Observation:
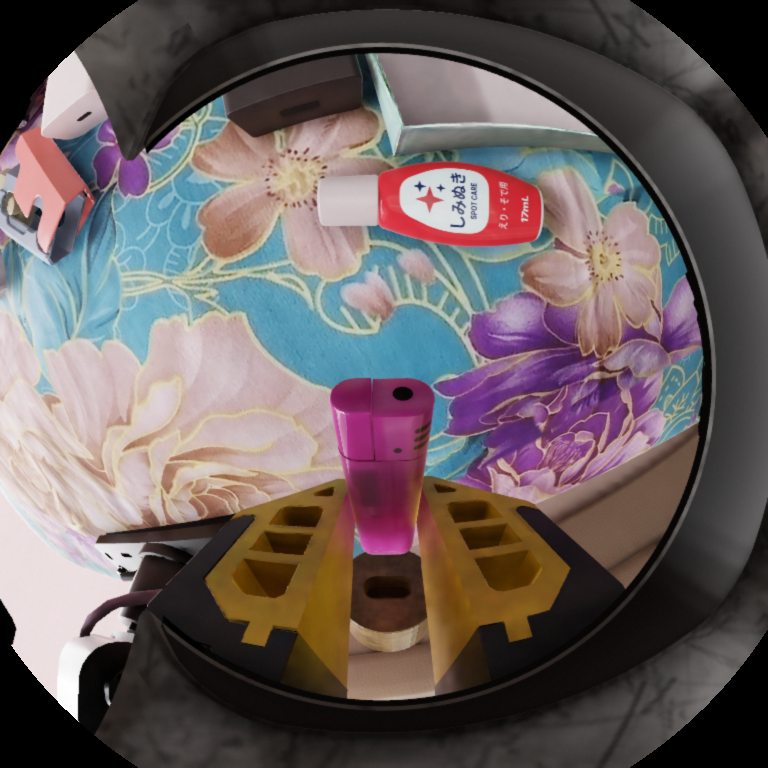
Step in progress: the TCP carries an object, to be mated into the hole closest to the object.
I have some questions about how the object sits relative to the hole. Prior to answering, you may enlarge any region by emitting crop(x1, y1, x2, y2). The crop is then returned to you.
crop(250, 380, 510, 640)
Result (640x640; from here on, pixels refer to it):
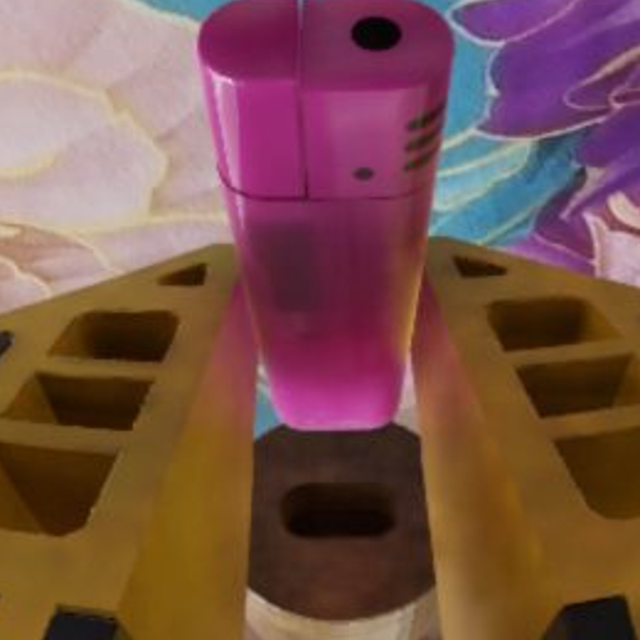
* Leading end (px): (336, 401)
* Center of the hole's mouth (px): (338, 509)
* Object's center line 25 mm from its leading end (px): (334, 340)
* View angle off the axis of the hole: 25.5°
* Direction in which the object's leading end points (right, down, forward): [0.02, 0.75, 0.66]
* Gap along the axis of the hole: 0.0207 m
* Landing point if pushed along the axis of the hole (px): (339, 462)
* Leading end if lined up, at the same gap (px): (336, 453)
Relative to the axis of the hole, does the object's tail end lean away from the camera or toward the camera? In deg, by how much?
Toward, 14.0°
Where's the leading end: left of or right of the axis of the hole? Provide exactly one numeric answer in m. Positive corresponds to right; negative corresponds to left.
0.0004
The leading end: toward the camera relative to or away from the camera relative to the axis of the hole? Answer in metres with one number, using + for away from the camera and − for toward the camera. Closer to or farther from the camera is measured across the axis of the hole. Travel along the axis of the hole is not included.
0.0098
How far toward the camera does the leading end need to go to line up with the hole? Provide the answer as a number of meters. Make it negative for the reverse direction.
0.0098
